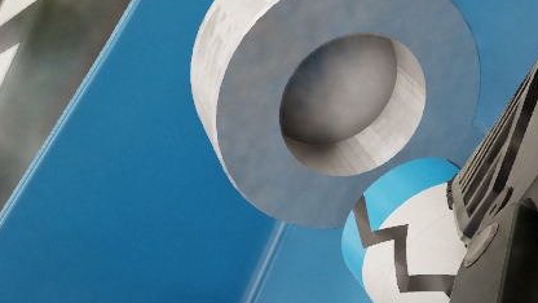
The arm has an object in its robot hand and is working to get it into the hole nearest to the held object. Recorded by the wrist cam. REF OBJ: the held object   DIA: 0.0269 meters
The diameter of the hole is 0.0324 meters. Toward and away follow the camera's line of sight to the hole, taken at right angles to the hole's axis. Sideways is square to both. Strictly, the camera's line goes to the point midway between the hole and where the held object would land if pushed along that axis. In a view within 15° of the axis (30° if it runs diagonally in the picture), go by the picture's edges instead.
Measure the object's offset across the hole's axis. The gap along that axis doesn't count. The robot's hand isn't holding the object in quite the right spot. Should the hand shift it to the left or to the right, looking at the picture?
It should shift it to the right.
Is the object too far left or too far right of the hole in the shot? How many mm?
Left, 6.2 mm
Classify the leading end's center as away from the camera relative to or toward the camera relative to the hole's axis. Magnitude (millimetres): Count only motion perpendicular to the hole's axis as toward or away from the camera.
away, 6.4 mm
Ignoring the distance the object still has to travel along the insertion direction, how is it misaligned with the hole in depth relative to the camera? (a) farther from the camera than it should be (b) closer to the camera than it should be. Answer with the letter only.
a
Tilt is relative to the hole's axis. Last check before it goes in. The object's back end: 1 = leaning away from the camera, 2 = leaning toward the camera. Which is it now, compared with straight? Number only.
1
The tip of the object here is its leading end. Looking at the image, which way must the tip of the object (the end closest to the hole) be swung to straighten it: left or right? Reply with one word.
right
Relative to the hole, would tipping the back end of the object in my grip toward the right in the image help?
No
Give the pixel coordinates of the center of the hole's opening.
(354, 106)
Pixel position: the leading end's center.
(408, 221)
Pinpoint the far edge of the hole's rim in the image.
(394, 155)
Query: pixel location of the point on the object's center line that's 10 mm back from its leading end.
(438, 255)
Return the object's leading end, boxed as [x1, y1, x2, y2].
[340, 156, 471, 281]
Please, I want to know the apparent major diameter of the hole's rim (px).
157 px
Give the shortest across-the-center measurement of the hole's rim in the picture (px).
132 px
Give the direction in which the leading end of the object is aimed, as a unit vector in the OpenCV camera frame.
[-0.43, -0.47, 0.77]
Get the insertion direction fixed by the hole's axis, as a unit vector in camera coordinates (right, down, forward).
[-0.33, -0.40, 0.86]
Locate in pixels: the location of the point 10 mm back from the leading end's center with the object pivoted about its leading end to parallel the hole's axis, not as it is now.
(432, 252)
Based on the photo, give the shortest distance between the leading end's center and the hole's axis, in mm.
8.9 mm
